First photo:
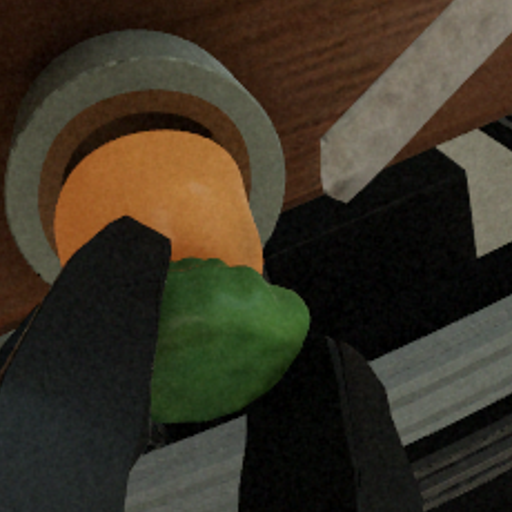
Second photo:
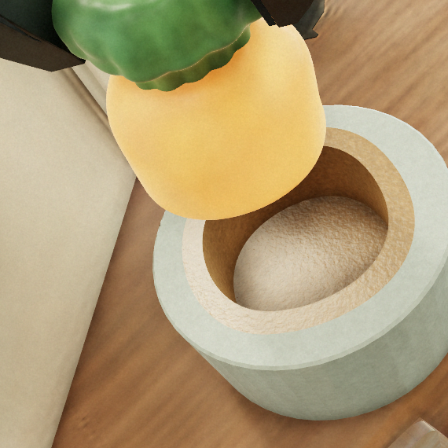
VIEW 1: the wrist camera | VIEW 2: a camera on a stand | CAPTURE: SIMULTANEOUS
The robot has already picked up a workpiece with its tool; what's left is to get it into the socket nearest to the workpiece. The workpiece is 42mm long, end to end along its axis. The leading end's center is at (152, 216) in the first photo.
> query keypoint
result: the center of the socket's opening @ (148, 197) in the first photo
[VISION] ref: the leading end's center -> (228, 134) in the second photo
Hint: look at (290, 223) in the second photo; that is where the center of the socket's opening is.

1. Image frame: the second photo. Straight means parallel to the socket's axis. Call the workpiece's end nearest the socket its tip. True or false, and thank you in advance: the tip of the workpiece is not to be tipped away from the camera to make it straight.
True
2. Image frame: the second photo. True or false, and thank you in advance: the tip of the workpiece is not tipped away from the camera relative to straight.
False
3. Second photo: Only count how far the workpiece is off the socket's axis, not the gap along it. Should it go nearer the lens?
Yes
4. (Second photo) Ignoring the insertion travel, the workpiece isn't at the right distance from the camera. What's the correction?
Bring it closer to the camera.
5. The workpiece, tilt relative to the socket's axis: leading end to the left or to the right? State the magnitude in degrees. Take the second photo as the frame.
left, 3.2 deg
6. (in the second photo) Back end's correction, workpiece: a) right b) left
b
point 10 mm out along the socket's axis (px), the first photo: (154, 217)
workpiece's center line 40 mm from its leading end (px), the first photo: (204, 368)
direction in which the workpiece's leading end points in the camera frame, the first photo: [-0.23, -0.62, 0.75]
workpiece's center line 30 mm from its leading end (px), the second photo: (175, 15)
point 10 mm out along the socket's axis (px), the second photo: (276, 196)
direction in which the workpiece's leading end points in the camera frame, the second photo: [0.29, 0.38, 0.88]
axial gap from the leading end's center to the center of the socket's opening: 24 mm
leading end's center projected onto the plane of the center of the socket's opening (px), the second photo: (267, 206)
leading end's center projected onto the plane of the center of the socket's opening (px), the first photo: (137, 168)
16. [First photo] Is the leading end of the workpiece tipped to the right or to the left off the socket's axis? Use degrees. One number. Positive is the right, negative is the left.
-1.1
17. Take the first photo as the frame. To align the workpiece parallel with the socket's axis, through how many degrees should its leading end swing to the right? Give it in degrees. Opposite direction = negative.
1.1
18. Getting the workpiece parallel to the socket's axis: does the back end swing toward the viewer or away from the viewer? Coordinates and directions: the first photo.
toward
